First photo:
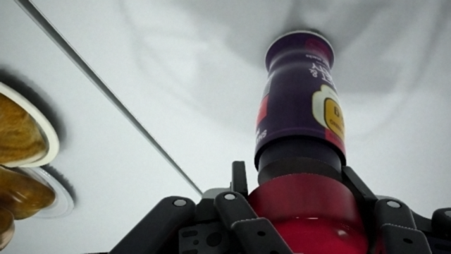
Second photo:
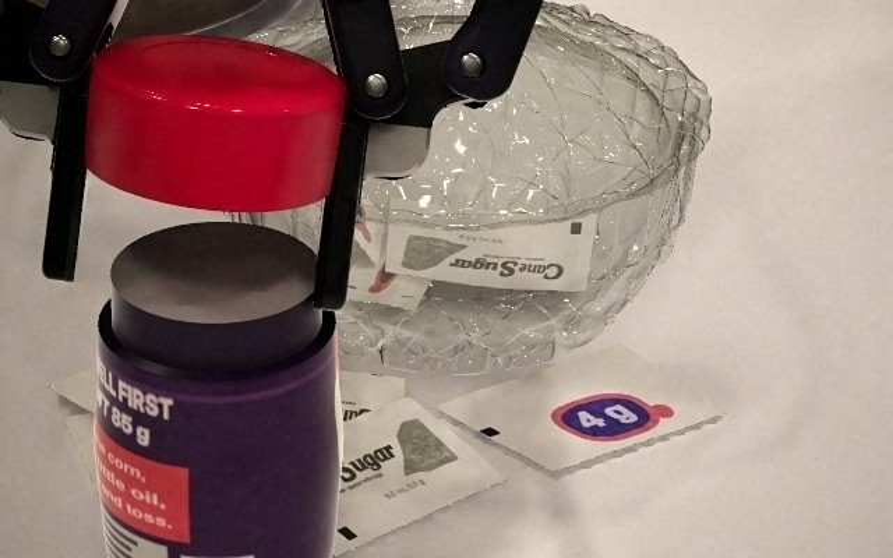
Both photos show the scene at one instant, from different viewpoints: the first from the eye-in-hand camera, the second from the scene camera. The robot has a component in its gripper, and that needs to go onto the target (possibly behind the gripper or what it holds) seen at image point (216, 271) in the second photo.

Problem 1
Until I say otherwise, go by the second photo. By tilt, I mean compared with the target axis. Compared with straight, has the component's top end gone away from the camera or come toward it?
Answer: Away

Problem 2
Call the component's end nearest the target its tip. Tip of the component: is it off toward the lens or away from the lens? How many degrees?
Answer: Toward the lens, 9°
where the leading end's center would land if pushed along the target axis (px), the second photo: (210, 257)

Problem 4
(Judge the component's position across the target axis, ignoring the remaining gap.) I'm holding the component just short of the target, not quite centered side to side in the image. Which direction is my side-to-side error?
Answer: Leftward.

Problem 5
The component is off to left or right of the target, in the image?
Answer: Left
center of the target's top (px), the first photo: (298, 183)
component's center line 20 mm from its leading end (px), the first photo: (304, 252)

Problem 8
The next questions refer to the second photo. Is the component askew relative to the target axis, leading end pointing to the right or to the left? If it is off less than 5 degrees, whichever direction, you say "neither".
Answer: left

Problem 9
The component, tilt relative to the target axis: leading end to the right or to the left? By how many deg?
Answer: left, 7 degrees
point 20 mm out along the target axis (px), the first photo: (298, 219)
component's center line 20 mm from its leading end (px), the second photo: (220, 73)
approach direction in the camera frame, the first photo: [0.15, -0.72, 0.68]
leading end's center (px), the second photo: (208, 169)

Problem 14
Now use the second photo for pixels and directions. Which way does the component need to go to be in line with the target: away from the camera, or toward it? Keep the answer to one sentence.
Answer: It needs to go toward the camera.

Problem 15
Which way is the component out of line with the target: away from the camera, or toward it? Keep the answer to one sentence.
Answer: It is out of line away from the camera.
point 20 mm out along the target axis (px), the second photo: (215, 181)
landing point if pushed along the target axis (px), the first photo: (297, 176)
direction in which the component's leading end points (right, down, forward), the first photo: [0.04, -0.61, 0.79]
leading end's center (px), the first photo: (297, 212)
